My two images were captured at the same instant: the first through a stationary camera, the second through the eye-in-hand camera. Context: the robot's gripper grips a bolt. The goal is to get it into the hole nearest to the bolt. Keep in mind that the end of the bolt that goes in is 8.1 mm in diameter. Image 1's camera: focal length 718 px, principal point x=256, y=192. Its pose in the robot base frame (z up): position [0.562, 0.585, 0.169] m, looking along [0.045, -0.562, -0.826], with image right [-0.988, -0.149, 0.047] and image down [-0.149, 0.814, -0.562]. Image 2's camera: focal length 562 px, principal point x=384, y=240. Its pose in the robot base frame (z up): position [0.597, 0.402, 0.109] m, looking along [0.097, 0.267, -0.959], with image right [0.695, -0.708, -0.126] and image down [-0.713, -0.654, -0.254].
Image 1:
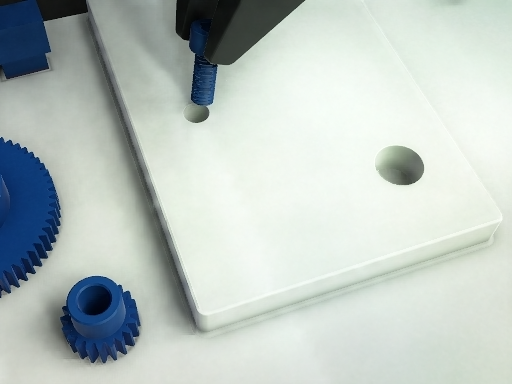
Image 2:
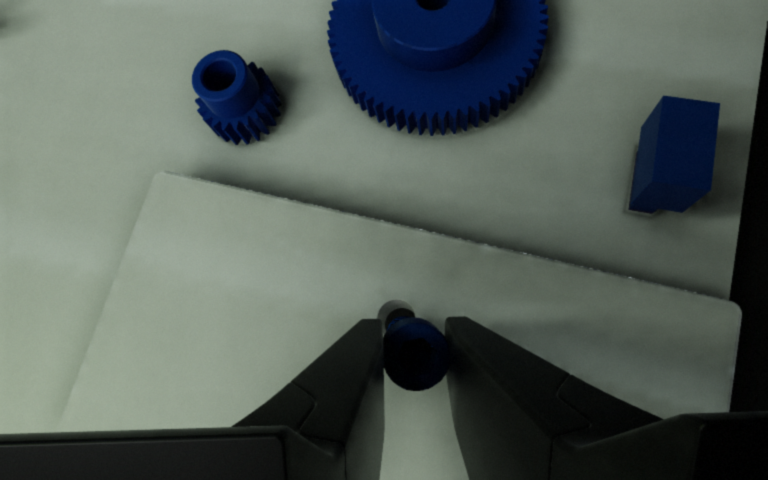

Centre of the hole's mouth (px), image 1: x=196, y=112
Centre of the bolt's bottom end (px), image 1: x=201, y=100
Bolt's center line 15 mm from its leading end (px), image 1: x=206, y=62
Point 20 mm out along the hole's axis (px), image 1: x=195, y=73
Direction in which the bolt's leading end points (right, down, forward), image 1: [-0.14, 0.77, 0.62]
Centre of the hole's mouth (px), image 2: x=396, y=318
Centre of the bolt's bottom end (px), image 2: x=403, y=333
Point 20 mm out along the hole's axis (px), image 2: x=386, y=306
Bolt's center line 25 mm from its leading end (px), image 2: x=415, y=353
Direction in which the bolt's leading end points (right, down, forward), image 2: [-0.05, 0.01, 1.00]
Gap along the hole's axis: 0.0025 m
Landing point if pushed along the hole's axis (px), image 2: x=404, y=333
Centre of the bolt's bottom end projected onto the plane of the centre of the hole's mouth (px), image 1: x=202, y=104
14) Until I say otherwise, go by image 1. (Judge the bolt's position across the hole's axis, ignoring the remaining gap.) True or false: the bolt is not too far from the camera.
False
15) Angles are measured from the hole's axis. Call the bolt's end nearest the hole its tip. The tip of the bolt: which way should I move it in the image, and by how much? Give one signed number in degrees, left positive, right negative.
-7°
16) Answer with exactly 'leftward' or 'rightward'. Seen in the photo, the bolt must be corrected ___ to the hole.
leftward
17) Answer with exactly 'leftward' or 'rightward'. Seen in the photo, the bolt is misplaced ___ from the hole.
rightward
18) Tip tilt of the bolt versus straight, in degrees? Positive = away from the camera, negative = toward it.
-16°
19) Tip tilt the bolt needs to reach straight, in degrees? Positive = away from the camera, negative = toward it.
+16°
